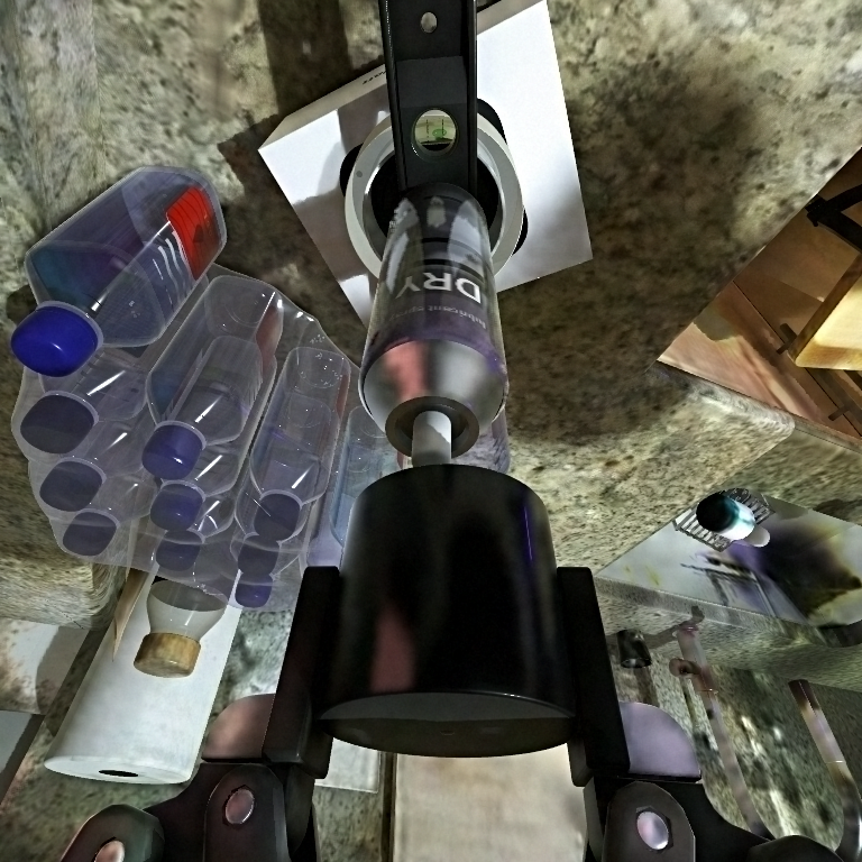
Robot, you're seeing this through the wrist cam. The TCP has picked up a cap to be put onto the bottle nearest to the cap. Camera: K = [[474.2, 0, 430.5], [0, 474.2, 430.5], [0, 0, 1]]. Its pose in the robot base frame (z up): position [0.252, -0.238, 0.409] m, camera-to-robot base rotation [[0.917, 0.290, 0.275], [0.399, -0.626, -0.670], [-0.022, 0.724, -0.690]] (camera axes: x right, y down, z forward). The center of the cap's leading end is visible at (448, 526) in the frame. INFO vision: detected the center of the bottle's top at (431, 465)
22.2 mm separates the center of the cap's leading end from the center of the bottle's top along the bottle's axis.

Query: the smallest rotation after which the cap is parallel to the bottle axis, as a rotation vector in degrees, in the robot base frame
[0, 1, 0]
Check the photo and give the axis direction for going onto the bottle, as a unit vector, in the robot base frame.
[0.00, 0.00, -1.00]
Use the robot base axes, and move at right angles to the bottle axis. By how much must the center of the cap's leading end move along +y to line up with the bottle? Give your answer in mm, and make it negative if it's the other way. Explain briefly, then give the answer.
Move right ≈ -4.9 mm, along [0.91, 0.40, 0.00]
Move farther from the camera ≈ 1.6 mm, along [0.40, -0.91, 0.00]
y: -4.9 × 0.4 + 1.6 × -0.91 = -3.4 mm
Answer: -3.4
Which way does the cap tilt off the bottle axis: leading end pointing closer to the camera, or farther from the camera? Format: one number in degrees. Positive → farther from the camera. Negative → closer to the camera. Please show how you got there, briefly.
Leading end at (448, 526)
30 mm back along its center line: (447, 644)
If it were straight, that would be at (448, 645)
The difference has a component of 0.5 px closer to the camera
At about 1.67 px/mm, that's 0.5 / 1.67 = 0.3 mm
Its tail end leans asin(0.3 / 30) = 1° that way, so its leading end points farther from the camera
Answer: 1
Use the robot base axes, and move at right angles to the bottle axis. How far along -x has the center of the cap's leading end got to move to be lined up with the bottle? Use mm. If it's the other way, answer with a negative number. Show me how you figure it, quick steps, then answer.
Move right ≈ -4.9 mm, along [0.91, 0.40, 0.00]
Move farther from the camera ≈ 1.6 mm, along [0.40, -0.91, 0.00]
x: -4.9 × 0.91 + 1.6 × 0.4 = -3.8 mm
Answer: 3.8
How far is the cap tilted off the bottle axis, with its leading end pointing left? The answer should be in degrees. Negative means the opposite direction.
0
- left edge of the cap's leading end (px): (350, 524)
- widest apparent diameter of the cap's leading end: 199 px
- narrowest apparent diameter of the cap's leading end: 110 px
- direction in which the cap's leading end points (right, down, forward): [0.03, -0.72, 0.70]
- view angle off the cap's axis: 57°
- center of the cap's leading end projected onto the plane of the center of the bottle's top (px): (448, 461)
